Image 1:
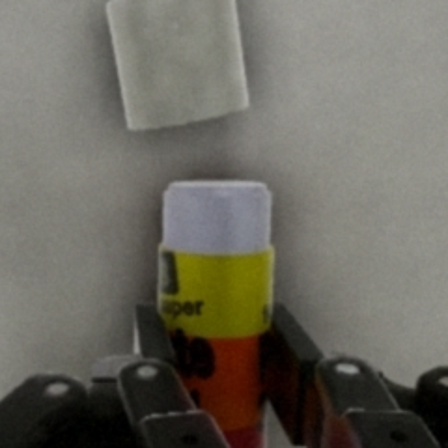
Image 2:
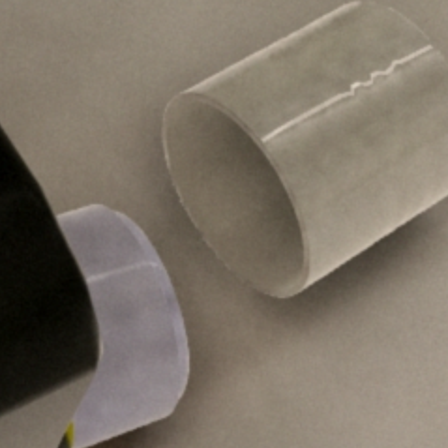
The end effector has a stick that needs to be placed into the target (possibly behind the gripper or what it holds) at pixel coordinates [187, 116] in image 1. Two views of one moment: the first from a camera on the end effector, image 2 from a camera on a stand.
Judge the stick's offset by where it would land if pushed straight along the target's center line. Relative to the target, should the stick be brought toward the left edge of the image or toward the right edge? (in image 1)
It should be brought toward the left edge.
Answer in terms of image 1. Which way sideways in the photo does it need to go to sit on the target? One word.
left
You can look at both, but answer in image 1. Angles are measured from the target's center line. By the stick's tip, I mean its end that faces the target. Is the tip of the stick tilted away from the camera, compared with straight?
Yes
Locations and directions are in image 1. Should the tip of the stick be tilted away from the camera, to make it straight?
No
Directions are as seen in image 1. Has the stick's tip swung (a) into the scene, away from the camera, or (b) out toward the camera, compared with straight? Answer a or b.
a
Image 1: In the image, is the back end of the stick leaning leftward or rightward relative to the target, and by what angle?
Leftward, 10°
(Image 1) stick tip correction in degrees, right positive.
-10
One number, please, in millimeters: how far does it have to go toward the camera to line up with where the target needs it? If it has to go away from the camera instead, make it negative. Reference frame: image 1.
+3.4 mm
